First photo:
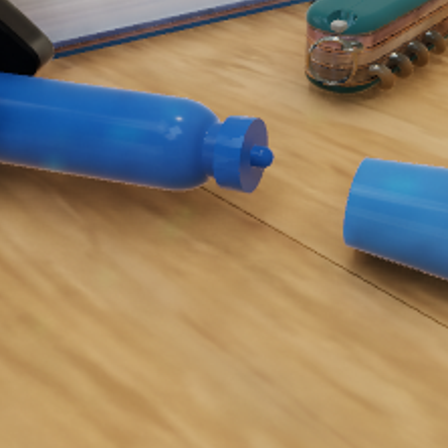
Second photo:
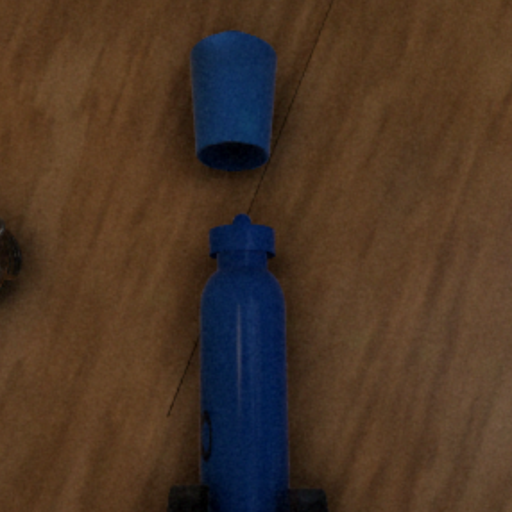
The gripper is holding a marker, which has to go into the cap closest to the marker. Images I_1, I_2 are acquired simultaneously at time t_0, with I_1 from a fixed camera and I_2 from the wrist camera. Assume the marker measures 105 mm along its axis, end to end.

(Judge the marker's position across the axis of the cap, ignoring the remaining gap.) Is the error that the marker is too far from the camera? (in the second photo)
No

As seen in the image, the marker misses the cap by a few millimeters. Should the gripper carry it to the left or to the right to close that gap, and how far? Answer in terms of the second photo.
To the left, 2 mm

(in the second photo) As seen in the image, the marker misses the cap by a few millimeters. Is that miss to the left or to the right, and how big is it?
To the right, 2 mm

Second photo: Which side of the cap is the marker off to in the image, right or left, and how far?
Right, 2 mm

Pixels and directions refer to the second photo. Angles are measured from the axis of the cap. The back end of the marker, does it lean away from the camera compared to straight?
Yes

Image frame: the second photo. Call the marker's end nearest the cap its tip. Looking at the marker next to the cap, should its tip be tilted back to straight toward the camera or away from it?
Its tip should be tilted back away from the camera.
